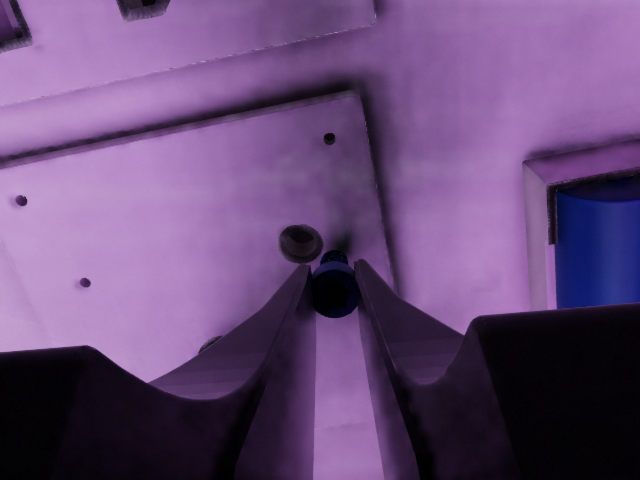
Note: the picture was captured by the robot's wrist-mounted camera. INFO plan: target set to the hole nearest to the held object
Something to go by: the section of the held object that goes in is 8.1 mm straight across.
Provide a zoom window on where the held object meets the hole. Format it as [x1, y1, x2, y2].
[260, 190, 400, 330]
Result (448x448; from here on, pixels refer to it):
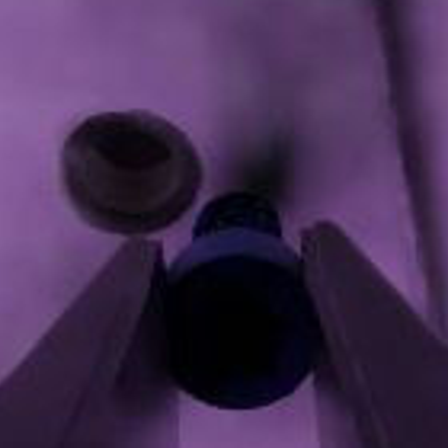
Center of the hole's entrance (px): x=132, y=174
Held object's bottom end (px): x=237, y=233
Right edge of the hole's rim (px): x=180, y=175
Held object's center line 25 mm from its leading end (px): x=238, y=320
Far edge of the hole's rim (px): x=131, y=217
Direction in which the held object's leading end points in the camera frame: [0.02, -0.23, 0.97]
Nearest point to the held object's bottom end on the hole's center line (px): x=130, y=192
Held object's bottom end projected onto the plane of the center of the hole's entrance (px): x=236, y=214

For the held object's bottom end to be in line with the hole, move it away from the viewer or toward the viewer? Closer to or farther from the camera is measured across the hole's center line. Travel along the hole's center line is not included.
Toward

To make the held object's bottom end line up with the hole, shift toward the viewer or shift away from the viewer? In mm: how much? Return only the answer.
Toward, 3.9 mm

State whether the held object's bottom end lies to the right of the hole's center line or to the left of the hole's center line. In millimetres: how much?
Right, 9.8 mm

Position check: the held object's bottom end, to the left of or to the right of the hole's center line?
Right

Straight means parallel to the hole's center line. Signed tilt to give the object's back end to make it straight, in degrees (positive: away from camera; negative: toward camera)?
+12°

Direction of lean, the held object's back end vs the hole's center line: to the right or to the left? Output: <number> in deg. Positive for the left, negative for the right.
+1
